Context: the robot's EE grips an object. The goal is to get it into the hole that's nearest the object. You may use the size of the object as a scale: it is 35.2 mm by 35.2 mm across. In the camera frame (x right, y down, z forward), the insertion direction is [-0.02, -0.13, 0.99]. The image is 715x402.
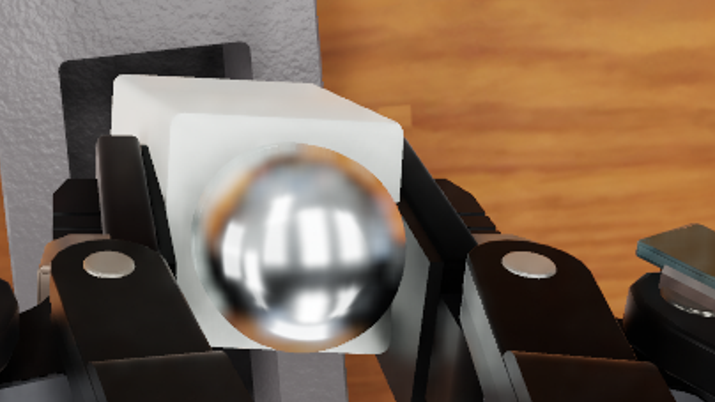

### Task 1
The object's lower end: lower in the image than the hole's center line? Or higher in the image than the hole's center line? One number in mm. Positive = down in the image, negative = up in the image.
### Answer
2.8
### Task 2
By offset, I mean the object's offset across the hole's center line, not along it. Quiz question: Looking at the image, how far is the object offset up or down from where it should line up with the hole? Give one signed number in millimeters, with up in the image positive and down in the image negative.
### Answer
-2.8 mm
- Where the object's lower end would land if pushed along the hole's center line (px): (193, 160)
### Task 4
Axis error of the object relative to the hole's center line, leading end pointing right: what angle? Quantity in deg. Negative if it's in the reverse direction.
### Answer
1
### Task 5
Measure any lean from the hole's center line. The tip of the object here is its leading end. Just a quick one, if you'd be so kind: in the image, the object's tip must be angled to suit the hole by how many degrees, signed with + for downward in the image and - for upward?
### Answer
-5°
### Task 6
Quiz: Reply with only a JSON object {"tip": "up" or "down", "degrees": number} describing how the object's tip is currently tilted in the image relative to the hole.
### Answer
{"tip": "down", "degrees": 5}
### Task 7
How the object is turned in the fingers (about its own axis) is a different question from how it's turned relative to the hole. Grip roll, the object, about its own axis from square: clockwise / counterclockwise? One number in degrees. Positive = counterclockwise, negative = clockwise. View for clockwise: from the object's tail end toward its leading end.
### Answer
-3
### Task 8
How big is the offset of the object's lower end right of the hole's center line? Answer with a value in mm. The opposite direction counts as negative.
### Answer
5.8
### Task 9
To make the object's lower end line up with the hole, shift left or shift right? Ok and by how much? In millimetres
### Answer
Left, 5.8 mm
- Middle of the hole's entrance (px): (162, 145)
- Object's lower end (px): (210, 181)
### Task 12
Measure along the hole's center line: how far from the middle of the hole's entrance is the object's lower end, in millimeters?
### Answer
Unclear from nearly end-on: probably 1 to 26 mm. A look from the side would help.
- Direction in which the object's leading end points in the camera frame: [-0.01, -0.05, 1.00]
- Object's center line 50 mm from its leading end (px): (265, 222)
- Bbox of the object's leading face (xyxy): [103, 73, 318, 287]
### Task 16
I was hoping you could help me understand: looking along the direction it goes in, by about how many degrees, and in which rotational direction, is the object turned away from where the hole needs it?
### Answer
9° clockwise
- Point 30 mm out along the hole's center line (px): (184, 175)
